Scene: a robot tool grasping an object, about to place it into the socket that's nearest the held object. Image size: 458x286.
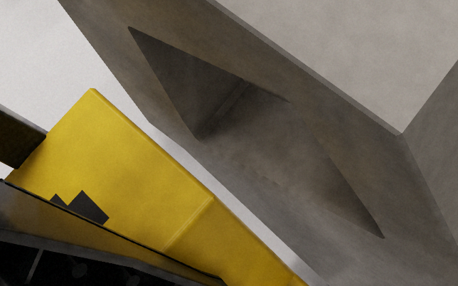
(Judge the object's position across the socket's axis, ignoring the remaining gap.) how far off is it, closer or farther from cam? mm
farther, 6.4 mm
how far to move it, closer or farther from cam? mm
closer, 6.4 mm
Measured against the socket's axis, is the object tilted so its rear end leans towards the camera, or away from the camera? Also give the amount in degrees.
away, 10.7°
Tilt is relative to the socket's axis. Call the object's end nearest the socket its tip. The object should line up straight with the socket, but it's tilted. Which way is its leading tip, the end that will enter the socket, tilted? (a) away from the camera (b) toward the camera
b
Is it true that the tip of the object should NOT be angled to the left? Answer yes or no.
no
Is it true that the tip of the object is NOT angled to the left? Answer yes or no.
yes
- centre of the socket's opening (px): [246, 127]
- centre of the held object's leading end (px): [202, 187]
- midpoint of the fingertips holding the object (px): [138, 242]
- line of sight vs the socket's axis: 74.5°
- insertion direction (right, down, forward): [0.62, -0.73, 0.29]
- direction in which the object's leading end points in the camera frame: [0.68, -0.73, 0.10]
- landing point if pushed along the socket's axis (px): [243, 136]
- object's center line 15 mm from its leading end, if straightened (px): [155, 245]
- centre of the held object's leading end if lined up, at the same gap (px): [203, 180]
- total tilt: 11.3°
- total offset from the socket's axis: 6.4 mm
